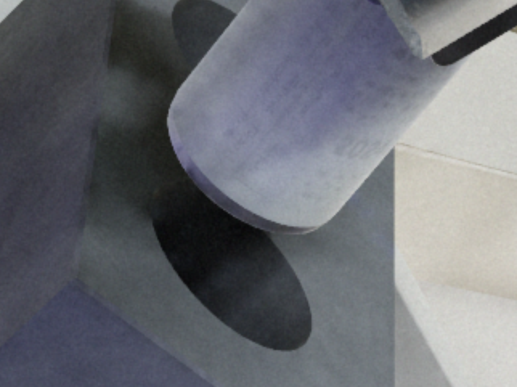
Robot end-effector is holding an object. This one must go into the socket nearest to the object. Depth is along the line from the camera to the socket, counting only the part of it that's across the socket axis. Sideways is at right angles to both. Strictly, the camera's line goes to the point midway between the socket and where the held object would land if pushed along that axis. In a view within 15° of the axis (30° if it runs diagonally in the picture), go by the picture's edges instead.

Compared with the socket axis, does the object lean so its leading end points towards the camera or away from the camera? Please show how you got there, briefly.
If it were straight, the object would be seen about 65° from end-on
It's seen about 57° from end-on
Its rear end leans 65 - 57 = 8° towards the camera, so its leading end points away from the camera
Answer: Away

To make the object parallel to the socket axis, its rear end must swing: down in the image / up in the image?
Down

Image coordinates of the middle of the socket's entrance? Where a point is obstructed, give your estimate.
[232, 265]

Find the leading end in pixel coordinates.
[245, 165]

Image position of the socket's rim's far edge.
[265, 233]

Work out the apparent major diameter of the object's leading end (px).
195 px

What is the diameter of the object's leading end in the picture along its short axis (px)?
106 px

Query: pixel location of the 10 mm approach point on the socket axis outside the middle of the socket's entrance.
[287, 213]

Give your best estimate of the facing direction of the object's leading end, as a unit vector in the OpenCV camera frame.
[-0.57, 0.63, 0.53]

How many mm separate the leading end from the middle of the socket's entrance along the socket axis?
9.1 mm

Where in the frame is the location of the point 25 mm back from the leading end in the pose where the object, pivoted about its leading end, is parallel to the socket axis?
[387, 32]

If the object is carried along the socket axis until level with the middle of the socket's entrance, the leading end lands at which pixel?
[195, 212]

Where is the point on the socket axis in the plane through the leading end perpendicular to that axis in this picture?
[283, 218]

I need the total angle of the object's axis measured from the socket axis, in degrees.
11°
